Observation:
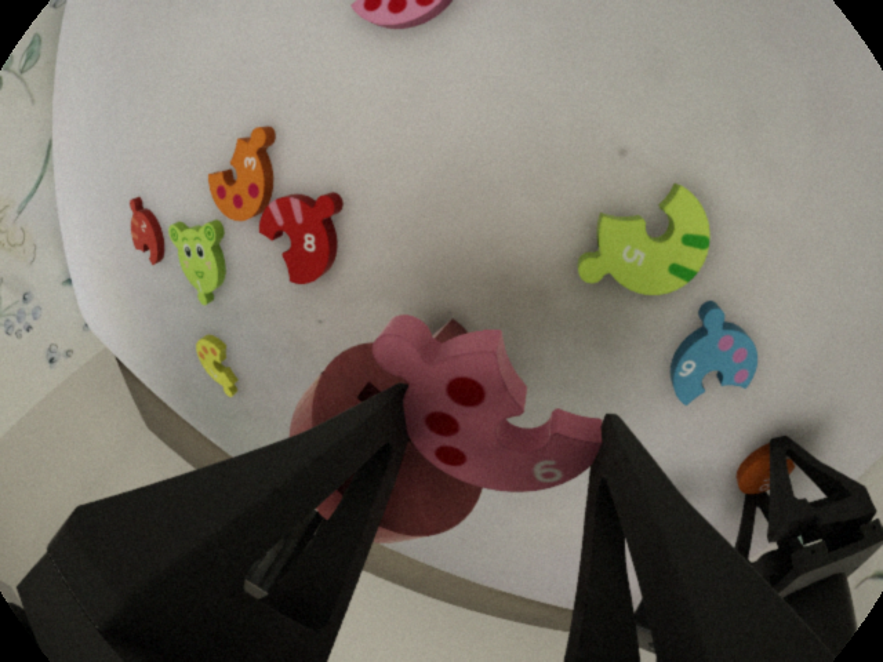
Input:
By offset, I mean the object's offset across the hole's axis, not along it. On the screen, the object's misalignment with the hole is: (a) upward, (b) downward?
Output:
(b) downward

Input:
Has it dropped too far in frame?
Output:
Yes

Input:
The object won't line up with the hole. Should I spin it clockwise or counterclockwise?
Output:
Spin it 2° clockwise.

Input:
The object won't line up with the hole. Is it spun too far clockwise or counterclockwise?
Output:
It's spun 2° too far counterclockwise.

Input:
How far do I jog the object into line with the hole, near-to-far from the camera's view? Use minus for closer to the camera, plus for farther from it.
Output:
+11 mm
